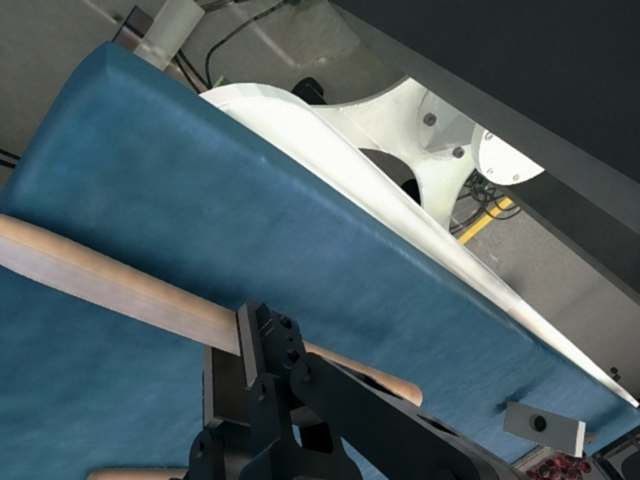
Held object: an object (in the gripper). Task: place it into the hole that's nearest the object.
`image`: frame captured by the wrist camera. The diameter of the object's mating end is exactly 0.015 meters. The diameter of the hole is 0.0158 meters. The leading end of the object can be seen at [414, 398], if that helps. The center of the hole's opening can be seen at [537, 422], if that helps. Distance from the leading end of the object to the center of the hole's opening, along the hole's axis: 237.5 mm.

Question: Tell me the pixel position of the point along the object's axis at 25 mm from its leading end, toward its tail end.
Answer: [386, 388]
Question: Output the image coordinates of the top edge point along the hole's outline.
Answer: [535, 413]
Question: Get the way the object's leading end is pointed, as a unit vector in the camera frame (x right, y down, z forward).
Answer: [0.70, 0.44, 0.56]
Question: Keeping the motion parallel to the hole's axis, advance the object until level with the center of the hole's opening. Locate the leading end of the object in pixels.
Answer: [535, 428]
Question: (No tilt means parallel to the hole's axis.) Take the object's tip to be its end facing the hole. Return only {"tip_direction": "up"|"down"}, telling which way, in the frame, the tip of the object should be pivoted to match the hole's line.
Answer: {"tip_direction": "up"}
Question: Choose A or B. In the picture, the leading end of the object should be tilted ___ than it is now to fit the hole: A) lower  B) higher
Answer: B
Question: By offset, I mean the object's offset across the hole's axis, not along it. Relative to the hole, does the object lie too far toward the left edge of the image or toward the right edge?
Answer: It lies too far toward the left edge.
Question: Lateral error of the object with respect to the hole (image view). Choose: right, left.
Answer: Left
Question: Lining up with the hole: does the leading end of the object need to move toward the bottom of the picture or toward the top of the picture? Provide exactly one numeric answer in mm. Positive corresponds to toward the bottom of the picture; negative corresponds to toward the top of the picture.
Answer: -4
